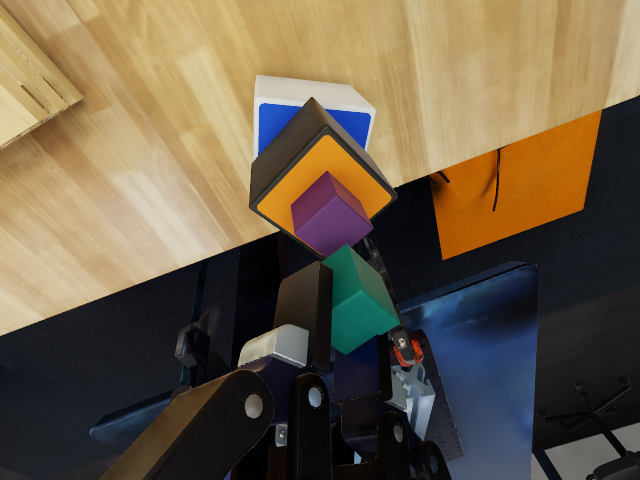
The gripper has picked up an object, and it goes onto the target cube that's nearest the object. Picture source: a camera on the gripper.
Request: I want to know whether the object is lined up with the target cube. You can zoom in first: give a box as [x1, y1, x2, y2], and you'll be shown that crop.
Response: [200, 170, 410, 380]
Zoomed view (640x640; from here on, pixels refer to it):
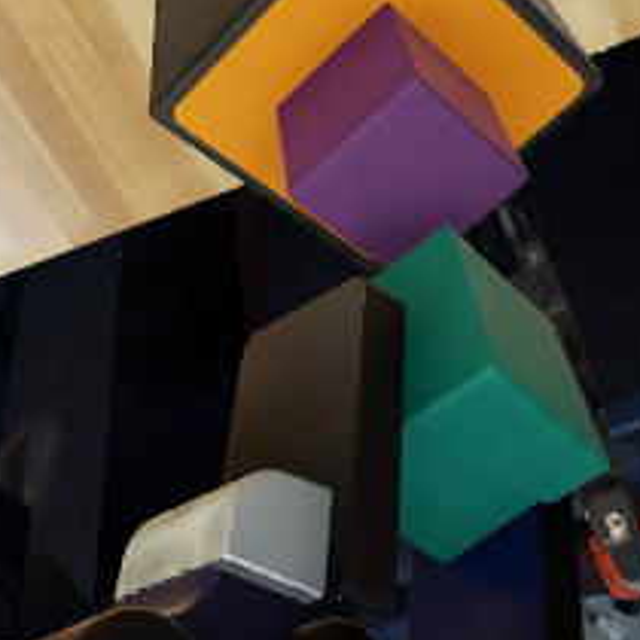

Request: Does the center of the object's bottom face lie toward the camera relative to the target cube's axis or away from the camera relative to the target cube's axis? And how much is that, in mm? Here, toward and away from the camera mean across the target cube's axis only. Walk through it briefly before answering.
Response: Leading end at (427, 325), target cube at (410, 188)
Gap along the axis ≈ 16.3 mm
Pushed straight on, it lands at (406, 251)
Its miss has a component of 58.8 px away from the camera
Scale that way ≈ 5.46 px/mm
Offset = 58.8 / 5.46 = 10.8 mm
Answer: Away, 10.8 mm

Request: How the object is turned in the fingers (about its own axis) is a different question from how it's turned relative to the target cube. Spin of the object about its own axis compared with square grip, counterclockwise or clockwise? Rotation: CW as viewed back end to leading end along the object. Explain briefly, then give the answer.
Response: Across its leading end, its midline runs from (356, 374) to (503, 274)
Square in the fingers, that would run from (362, 378) to (497, 269)
So it's rolled about 5° clockwise
Answer: Clockwise

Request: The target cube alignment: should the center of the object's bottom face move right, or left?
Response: Right
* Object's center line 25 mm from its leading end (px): (467, 476)
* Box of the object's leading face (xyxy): [295, 220, 554, 415]
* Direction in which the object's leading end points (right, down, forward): [-0.13, -0.60, 0.79]
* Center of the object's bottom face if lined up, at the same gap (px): (433, 260)
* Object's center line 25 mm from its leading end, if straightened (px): (469, 473)
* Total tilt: 1°
